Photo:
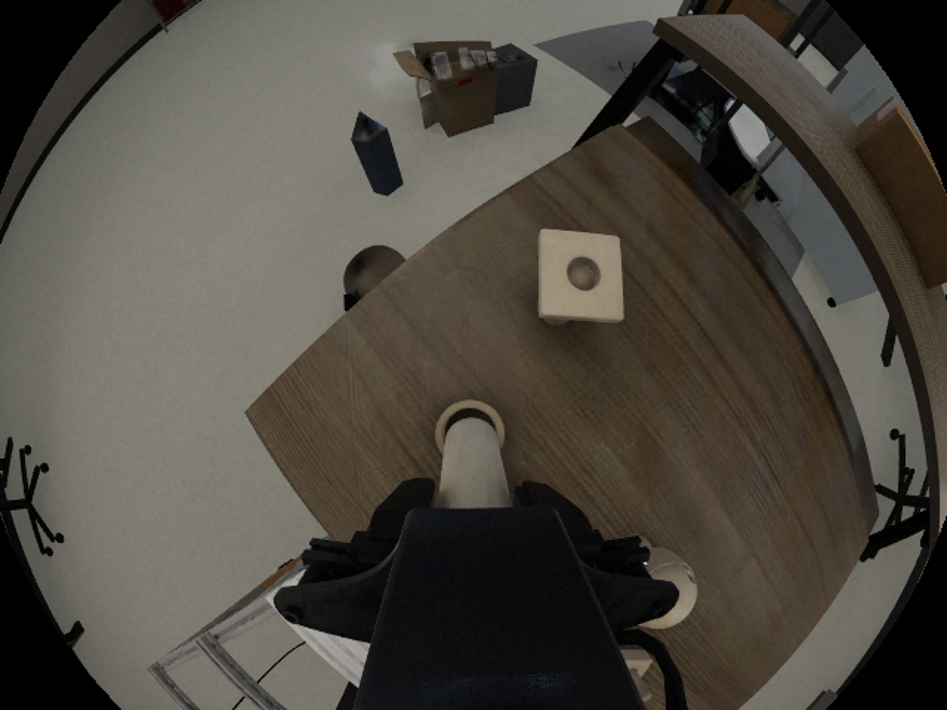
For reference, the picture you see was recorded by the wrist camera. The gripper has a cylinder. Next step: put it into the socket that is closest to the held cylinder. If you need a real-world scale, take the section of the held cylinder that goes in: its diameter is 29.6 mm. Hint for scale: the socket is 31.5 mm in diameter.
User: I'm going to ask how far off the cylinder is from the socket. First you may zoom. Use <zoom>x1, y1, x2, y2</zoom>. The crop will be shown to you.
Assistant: <zoom>410, 360, 560, 510</zoom>
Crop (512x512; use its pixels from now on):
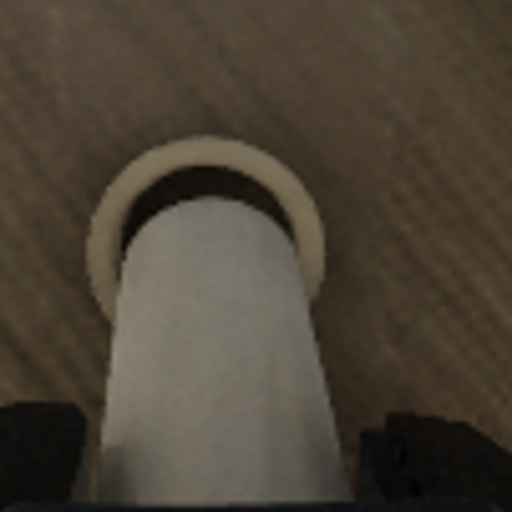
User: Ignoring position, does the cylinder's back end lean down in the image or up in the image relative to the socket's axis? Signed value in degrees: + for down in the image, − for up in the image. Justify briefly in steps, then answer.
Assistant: Leading end at (210, 279)
50 mm back along its center line: (225, 434)
If it were straight, that would be at (209, 319)
The difference has a component of 117.9 px down in the image
At about 7.61 px/mm, that's 117.9 / 7.61 = 15.5 mm
Its back end leans asin(15.5 / 50) = 18° that way, so its leading end points up in the image
Answer: 18
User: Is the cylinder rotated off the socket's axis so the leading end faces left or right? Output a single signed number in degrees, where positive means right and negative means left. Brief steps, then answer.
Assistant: Leading end at (210, 279)
50 mm back along its center line: (225, 434)
If it were straight, that would be at (209, 319)
The difference has a component of 16.6 px right
At about 7.97 px/mm, that's 16.6 / 7.97 = 2.1 mm
Its back end leans asin(2.1 / 50) = 2° that way, so its leading end points left
Answer: -2
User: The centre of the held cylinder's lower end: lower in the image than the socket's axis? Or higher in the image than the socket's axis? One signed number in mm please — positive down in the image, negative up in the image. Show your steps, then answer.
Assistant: Leading end at (210, 279), socket at (206, 255)
Gap along the axis ≈ 8.1 mm
Pushed straight in, it lands at (210, 274)
Its miss has a component of 19.1 px down in the image
Scale that way ≈ 5.65 px/mm
Offset = 19.1 / 5.65 = 3.4 mm
Answer: 3.4
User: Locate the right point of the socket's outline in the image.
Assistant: (300, 254)
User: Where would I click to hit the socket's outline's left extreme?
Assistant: (111, 254)
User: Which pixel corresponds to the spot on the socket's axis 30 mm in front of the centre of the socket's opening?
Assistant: (204, 271)
